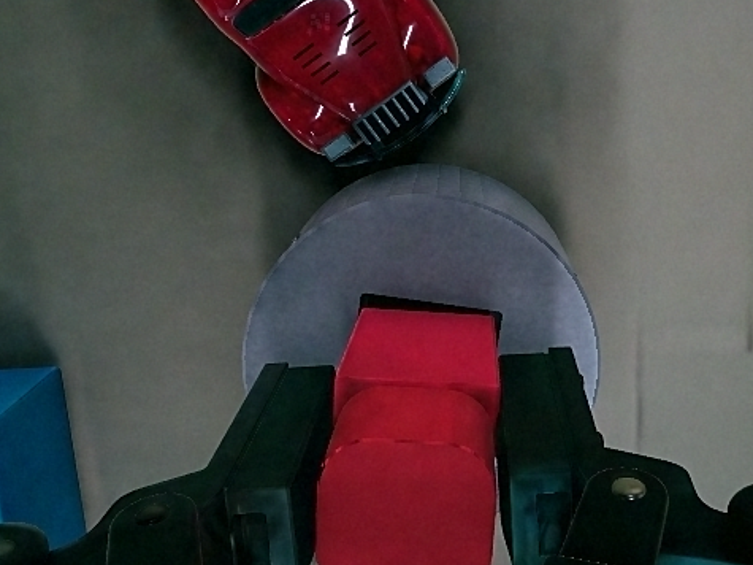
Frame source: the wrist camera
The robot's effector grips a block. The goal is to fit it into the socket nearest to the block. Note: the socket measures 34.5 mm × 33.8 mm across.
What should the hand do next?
Turn the block 5 degrees clockwise, as seen from its rear end. Then push it straight in.
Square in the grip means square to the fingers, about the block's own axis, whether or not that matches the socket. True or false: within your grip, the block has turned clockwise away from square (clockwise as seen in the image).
True
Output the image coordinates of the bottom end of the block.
(424, 375)
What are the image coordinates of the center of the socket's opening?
(422, 370)
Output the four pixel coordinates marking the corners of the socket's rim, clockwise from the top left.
(361, 292), (503, 312), (480, 444), (343, 426)
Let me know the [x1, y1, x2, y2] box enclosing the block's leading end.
[355, 307, 494, 441]
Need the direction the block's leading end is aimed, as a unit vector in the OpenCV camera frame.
[-0.01, -0.18, 0.98]
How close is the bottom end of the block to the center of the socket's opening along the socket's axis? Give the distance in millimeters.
2.4 mm
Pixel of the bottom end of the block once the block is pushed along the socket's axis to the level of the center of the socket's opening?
(424, 371)
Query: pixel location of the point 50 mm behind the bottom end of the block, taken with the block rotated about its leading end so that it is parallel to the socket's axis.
(413, 500)
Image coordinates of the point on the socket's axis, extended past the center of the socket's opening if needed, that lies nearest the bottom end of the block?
(421, 374)
